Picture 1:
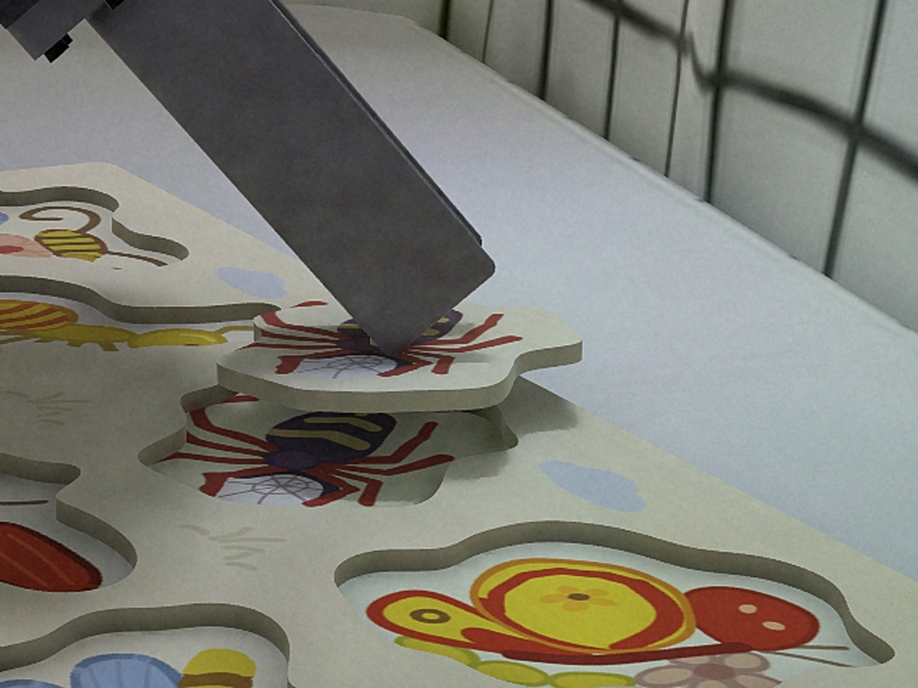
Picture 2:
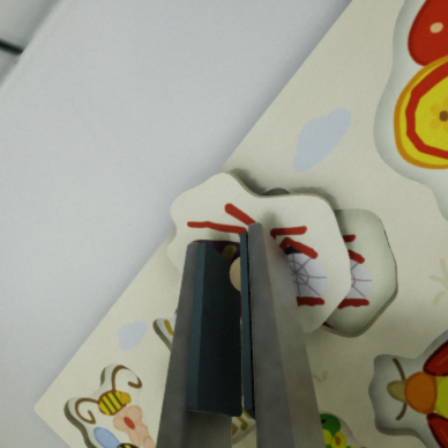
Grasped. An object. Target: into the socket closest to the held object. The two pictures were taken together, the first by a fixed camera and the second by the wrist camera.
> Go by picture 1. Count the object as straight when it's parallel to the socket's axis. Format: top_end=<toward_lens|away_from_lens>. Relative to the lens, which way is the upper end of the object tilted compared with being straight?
top_end=away_from_lens
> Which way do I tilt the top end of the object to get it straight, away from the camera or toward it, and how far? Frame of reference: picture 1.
Toward the camera, 3 degrees
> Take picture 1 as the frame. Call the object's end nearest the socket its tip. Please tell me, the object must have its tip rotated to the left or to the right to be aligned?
To the left.
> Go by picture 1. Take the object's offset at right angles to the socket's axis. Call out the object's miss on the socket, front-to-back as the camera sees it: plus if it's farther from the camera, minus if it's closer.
+13.5 mm
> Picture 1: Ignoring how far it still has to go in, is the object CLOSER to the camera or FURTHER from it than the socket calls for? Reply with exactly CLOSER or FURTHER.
FURTHER
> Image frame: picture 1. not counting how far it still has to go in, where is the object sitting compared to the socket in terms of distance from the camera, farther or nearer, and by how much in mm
farther, 13.5 mm
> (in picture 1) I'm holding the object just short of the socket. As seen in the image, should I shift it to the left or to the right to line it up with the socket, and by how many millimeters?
To the left, 10.8 mm
